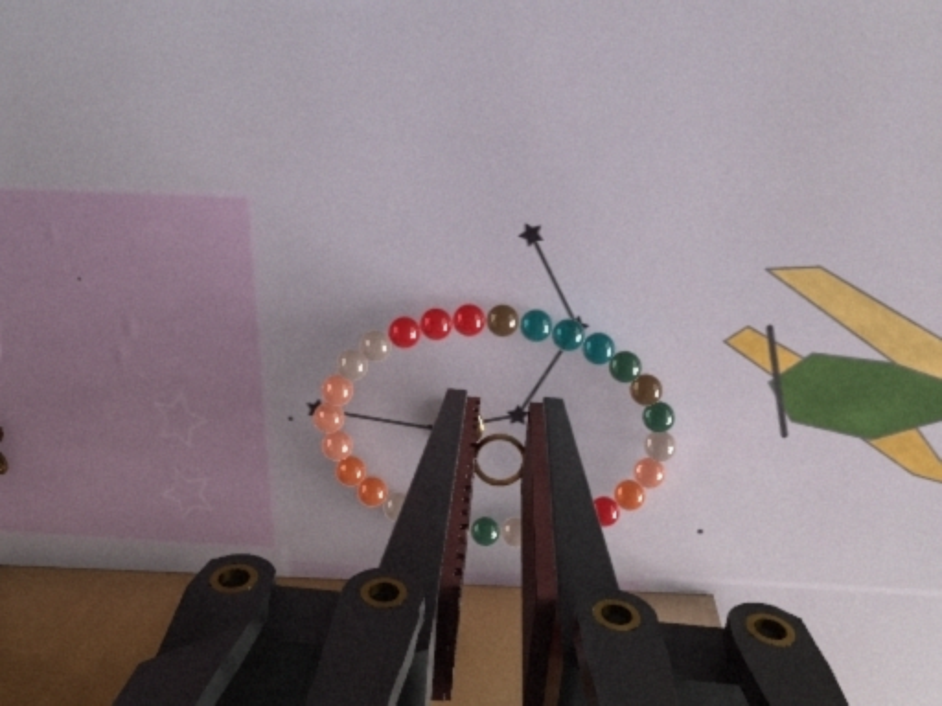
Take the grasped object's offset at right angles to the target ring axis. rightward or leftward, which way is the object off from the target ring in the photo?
rightward

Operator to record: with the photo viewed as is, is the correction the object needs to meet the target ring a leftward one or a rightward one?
Leftward

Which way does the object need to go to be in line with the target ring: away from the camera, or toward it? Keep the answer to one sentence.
It needs to go away from the camera.
